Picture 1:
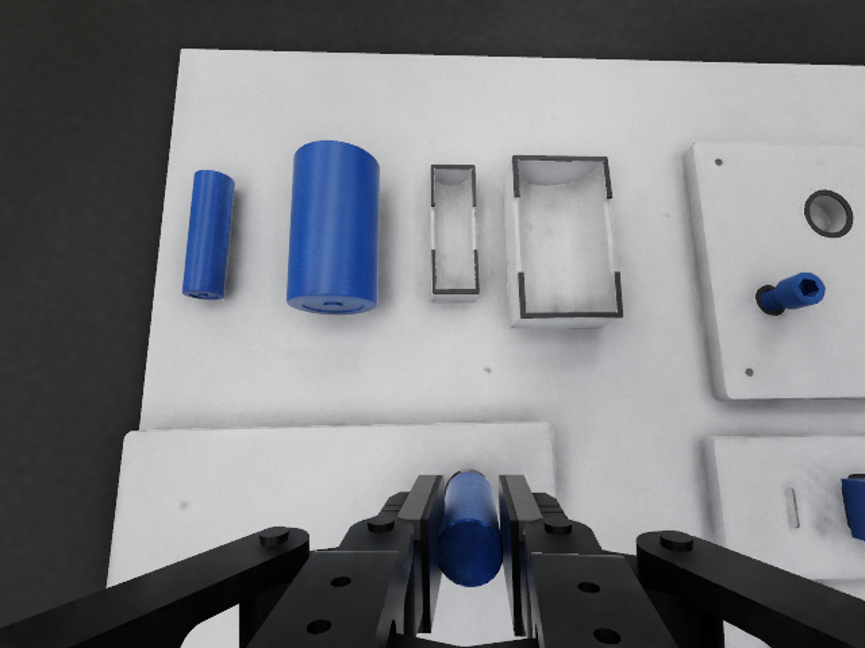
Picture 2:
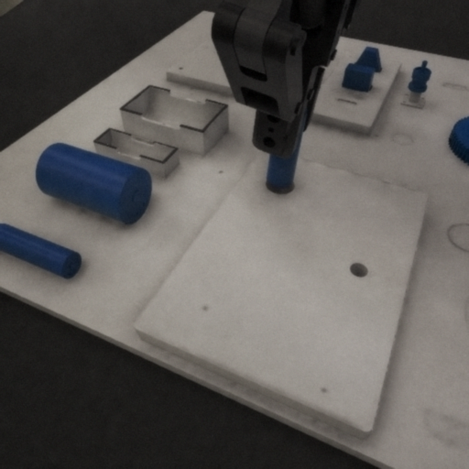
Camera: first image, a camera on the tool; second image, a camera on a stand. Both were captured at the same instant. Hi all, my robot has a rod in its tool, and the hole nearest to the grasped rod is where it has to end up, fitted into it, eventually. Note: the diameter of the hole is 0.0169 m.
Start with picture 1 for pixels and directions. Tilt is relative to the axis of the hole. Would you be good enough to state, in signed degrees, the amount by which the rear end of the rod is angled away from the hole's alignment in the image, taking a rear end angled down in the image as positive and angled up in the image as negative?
+5°
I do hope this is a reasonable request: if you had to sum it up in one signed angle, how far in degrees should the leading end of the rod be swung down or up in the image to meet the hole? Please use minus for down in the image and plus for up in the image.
-5°
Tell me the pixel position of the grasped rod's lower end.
(469, 494)
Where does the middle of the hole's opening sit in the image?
(468, 494)
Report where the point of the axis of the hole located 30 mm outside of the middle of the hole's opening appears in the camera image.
(481, 513)
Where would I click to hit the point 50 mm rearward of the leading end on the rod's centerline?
(468, 551)
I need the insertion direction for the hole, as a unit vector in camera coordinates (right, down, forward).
[-0.05, 0.19, 0.98]
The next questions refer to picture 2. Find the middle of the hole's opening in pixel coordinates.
(280, 184)
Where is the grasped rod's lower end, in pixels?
(279, 178)
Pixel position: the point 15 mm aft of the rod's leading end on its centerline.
(282, 160)
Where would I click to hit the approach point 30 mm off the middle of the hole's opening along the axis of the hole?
(284, 141)
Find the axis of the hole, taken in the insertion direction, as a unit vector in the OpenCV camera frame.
[-0.01, 0.70, 0.71]
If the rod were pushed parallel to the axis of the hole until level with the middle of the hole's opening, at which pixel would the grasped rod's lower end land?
(279, 184)
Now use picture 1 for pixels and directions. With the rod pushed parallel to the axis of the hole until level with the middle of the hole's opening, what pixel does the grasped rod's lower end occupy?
(468, 492)
